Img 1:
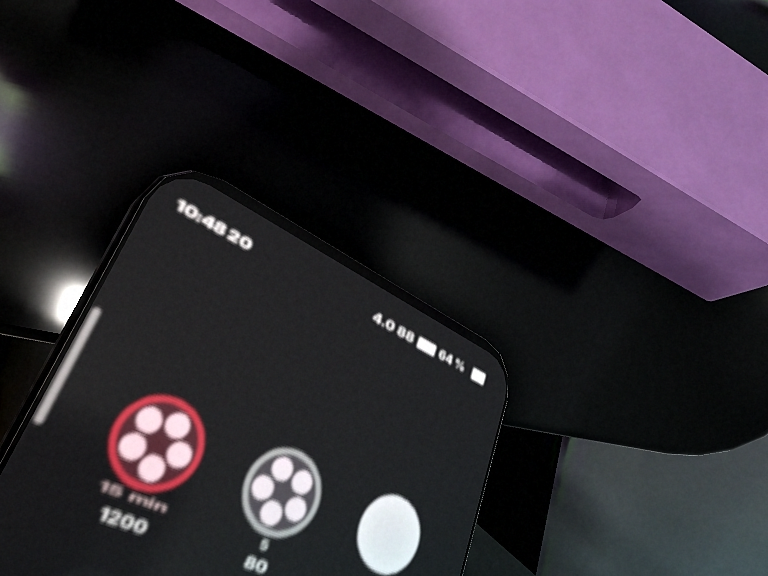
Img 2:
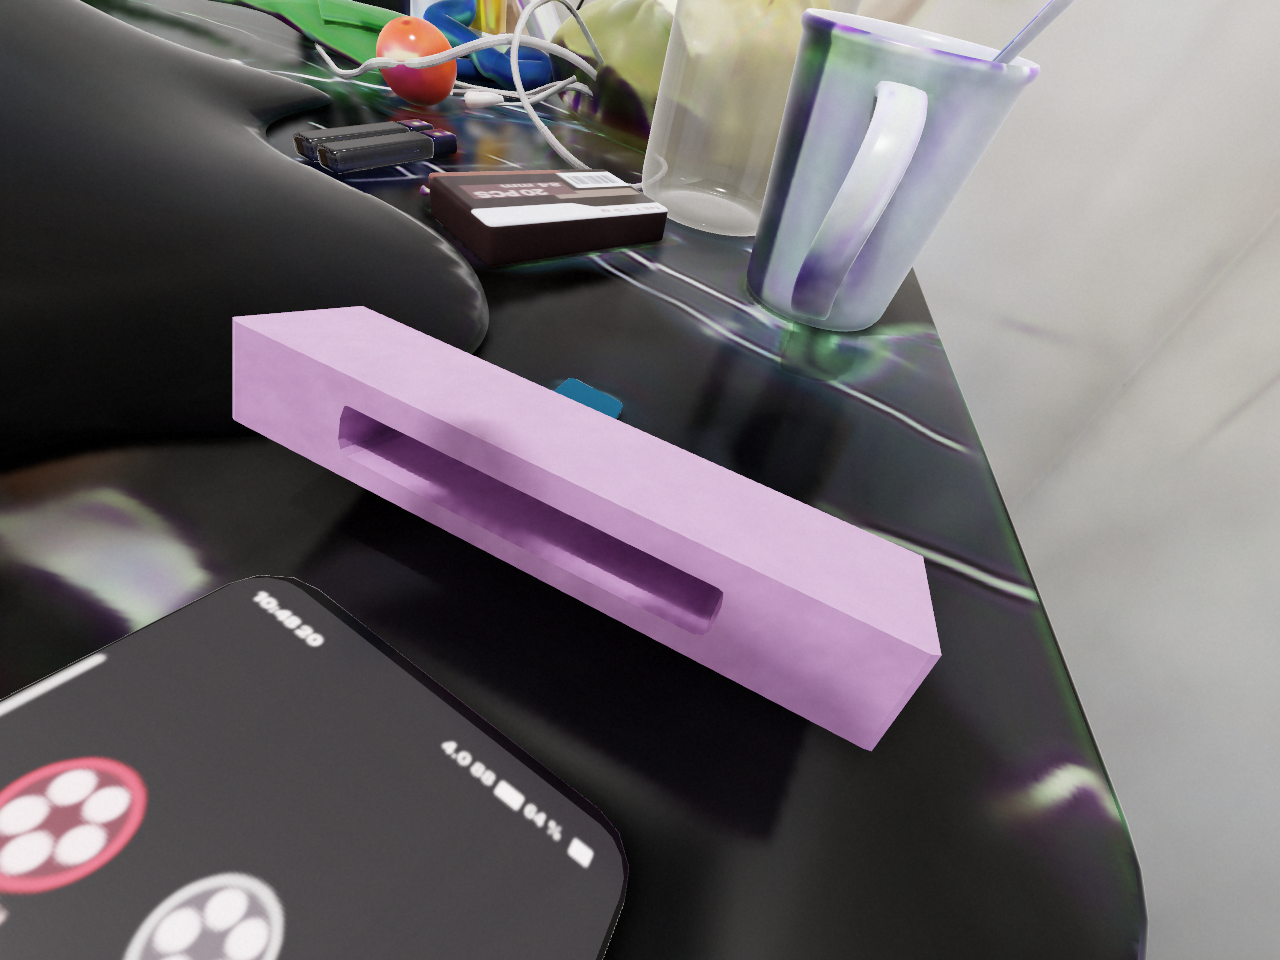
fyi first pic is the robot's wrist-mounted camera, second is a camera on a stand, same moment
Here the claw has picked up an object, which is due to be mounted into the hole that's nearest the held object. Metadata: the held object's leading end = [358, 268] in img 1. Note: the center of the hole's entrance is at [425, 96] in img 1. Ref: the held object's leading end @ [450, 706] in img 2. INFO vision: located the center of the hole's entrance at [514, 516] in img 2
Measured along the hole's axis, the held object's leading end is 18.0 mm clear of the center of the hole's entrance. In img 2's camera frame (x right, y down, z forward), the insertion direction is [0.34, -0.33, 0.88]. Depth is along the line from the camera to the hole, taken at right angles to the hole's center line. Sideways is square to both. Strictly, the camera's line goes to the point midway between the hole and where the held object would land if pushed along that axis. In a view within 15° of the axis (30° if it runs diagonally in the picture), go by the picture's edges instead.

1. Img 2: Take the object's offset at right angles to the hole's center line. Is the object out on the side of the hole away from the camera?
Yes
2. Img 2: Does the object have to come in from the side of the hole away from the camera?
Yes
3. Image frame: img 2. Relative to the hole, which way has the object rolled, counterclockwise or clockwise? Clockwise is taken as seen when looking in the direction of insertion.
Clockwise
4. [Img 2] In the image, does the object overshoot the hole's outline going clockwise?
Yes.
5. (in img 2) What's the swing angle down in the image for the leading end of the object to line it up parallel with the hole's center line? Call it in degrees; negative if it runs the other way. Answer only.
0.2
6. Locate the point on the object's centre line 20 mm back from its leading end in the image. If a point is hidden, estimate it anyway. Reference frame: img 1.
[318, 376]
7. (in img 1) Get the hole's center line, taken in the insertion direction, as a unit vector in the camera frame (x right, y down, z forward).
[0.31, -0.87, 0.39]
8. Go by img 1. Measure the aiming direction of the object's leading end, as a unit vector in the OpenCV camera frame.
[0.31, -0.87, 0.38]
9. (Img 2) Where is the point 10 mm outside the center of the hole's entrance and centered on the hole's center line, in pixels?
[478, 541]
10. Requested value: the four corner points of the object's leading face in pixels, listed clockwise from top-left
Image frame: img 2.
[301, 568], [628, 824], [604, 849], [291, 601]
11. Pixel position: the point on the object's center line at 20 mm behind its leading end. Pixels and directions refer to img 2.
[351, 813]
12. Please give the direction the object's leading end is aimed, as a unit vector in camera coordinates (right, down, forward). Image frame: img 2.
[0.34, -0.33, 0.88]
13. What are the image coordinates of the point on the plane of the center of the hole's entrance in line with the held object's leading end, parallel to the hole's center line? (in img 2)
[512, 641]
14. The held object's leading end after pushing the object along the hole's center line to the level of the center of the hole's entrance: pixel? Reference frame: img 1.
[391, 183]
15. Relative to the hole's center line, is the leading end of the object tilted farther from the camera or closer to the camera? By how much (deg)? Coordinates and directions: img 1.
0.2° closer
